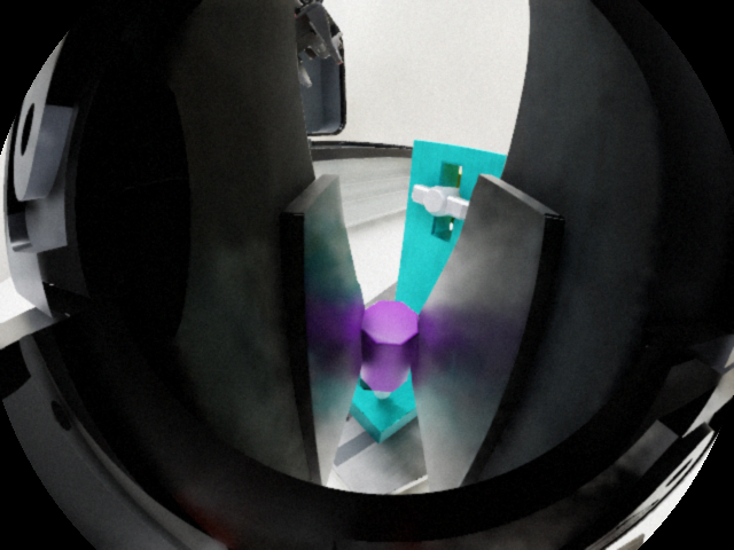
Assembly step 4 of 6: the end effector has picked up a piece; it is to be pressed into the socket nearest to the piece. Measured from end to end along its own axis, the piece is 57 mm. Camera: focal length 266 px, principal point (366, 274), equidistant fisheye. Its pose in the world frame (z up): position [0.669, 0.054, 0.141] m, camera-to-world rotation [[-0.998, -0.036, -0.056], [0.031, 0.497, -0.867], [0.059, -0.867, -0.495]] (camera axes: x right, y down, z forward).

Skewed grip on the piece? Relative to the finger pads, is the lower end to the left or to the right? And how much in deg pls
0°
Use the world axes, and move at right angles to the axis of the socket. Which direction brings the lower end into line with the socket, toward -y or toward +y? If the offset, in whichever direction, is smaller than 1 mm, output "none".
-y
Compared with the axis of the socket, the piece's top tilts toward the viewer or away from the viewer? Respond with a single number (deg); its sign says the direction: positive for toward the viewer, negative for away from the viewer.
12
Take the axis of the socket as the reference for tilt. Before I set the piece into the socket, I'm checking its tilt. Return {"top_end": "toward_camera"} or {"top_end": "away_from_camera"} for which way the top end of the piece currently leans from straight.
{"top_end": "toward_camera"}
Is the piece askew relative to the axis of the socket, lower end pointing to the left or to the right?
right
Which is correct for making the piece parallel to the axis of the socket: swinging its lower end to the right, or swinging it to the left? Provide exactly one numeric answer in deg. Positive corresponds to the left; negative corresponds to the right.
2
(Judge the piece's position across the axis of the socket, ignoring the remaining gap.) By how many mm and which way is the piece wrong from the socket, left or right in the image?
7.1 mm right
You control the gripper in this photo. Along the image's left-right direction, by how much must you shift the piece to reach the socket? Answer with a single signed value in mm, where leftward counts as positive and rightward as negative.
+7.1 mm
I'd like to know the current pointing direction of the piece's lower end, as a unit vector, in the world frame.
[-0.06, -0.20, -0.98]
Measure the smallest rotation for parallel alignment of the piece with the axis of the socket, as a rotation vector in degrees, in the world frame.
[11, -4, 0]
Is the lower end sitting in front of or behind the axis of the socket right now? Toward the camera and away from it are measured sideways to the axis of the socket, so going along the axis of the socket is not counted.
in front
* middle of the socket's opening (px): (368, 381)
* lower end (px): (381, 394)
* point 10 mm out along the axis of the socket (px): (370, 369)
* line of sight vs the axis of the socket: 37°
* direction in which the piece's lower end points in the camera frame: [0.00, 0.75, 0.66]
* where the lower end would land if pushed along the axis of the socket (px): (381, 397)
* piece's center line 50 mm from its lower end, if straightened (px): (395, 312)
